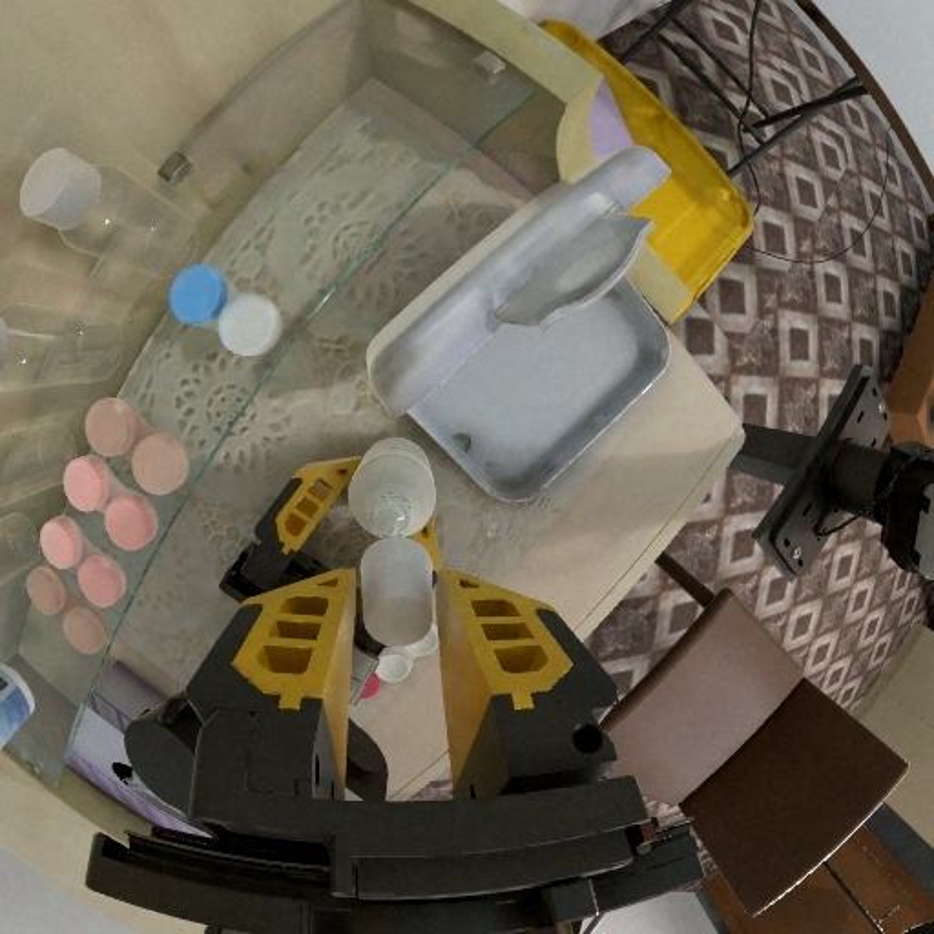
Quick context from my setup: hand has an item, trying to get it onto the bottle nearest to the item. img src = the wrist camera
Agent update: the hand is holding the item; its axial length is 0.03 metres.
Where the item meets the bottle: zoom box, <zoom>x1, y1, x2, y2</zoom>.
<zoom>270, 450, 460, 640</zoom>
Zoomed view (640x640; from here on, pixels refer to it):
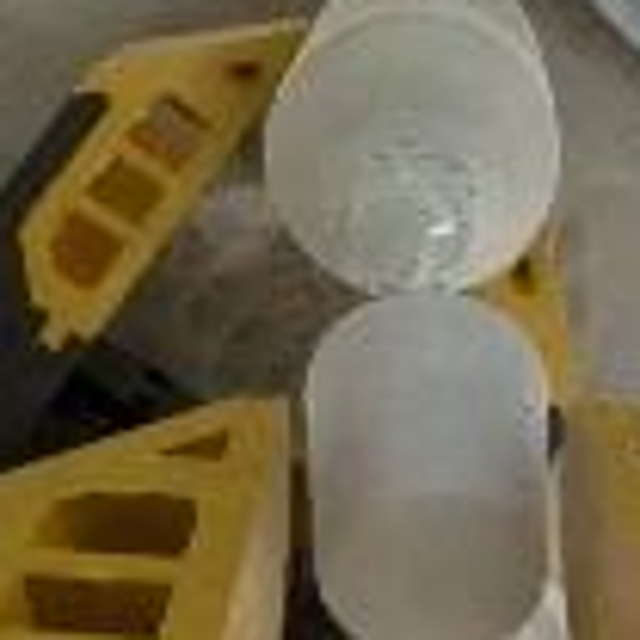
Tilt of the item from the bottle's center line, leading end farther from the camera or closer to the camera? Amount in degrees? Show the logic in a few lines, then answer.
If it were straight, the item would be seen about 24° from end-on
It's seen about 33° from end-on
Its back end leans 33 - 24 = 9° farther from the camera, so its leading end points closer to the camera
Final answer: 9° closer
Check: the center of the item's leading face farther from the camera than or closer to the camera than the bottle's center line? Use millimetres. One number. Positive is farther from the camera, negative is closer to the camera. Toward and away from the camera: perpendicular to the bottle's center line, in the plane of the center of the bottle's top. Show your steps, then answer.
Leading end at (426, 393), bottle at (399, 264)
Gap along the axis ≈ 26.8 mm
Pushed straight on, it lands at (428, 302)
Its miss has a component of 35.7 px farther from the camera
Scale that way ≈ 7.99 px/mm
Offset = 35.7 / 7.99 = 4.5 mm
Final answer: 4.5
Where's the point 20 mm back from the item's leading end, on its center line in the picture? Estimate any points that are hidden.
(430, 512)
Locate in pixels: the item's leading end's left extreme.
(305, 388)
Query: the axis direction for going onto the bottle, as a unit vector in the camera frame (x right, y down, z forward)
[-0.14, -0.20, 0.97]
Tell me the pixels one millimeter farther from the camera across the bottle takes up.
8.1
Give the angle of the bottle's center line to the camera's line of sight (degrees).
19
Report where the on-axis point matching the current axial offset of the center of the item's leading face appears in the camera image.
(392, 351)
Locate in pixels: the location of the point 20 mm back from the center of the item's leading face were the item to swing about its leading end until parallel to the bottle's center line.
(425, 482)
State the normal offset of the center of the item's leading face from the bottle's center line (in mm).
5.8
